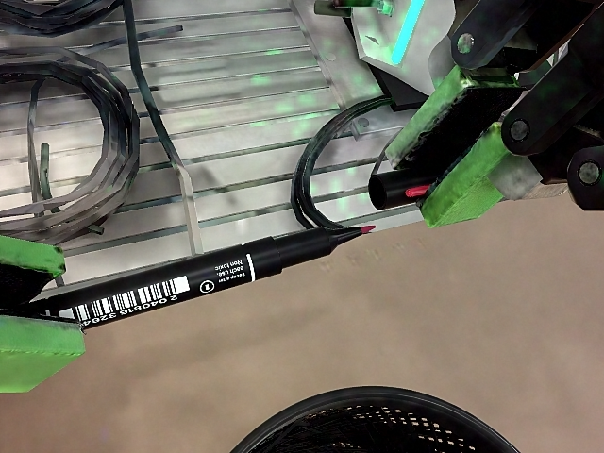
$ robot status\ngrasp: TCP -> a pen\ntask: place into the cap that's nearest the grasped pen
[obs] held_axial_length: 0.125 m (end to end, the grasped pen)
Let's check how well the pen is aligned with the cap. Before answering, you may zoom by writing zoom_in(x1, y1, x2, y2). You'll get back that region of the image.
zoom_in(250, 150, 410, 310)
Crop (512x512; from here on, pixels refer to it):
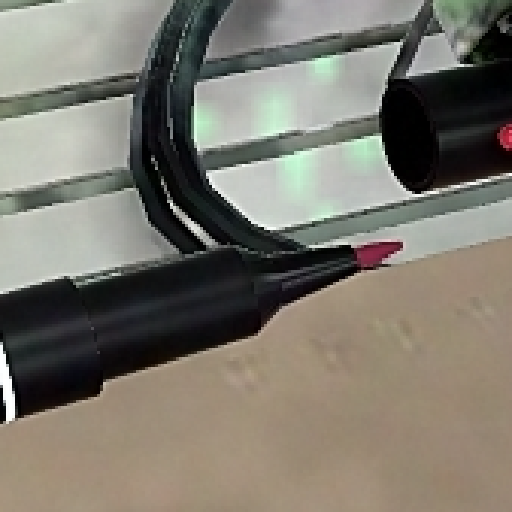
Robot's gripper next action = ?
Tilt the pen's back end 3° up in the image and 5° towards the camera, pivoting on its leading end. Shift the pen 9.6 mm up in the image. Then slide it straight in.
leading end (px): [403, 244]
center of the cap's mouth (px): [407, 136]
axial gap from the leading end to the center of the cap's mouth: 2.9 mm
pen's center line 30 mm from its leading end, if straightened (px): [96, 315]
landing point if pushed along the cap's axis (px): [430, 238]
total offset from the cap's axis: 9.6 mm
